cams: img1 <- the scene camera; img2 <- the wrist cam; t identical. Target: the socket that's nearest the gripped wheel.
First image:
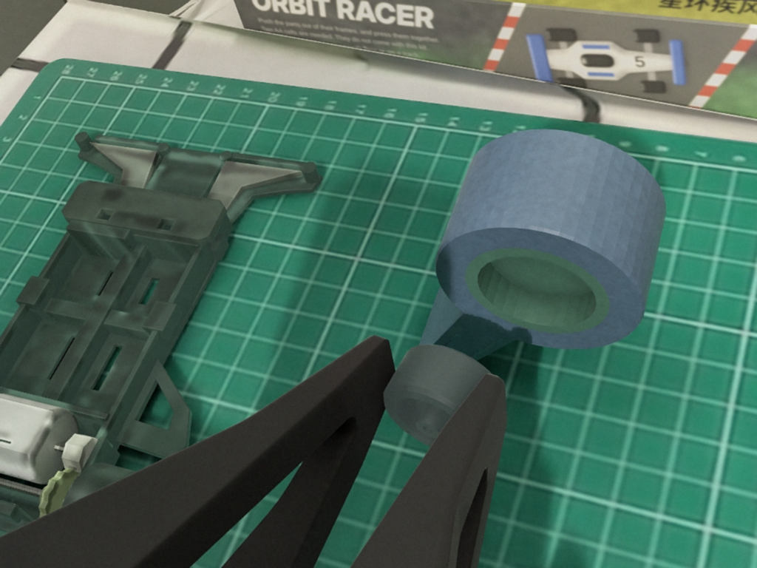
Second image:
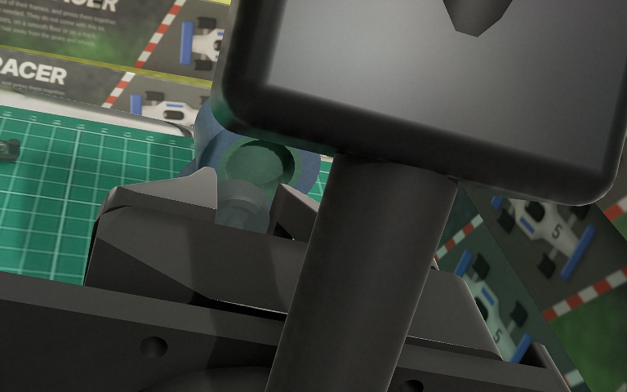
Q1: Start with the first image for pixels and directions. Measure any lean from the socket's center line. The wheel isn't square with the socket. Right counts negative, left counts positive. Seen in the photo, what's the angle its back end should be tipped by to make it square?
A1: -9°
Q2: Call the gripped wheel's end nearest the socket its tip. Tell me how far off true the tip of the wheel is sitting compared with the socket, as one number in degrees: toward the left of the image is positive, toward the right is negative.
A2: -9°
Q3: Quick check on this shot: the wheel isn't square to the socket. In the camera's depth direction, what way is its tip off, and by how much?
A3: Away from the camera, 3°
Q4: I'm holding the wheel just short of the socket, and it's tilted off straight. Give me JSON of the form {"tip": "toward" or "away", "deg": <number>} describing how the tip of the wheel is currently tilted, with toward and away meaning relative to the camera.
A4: {"tip": "away", "deg": 3}
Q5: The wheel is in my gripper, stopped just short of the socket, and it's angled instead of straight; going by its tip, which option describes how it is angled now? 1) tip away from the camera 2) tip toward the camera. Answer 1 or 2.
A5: 1
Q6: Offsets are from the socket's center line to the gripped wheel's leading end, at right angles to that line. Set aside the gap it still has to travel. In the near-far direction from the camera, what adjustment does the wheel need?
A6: Move it nearer the camera.
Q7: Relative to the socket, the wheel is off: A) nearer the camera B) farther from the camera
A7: B
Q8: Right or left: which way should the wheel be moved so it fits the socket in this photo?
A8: right
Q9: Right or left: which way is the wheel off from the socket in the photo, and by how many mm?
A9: Left, 10 mm
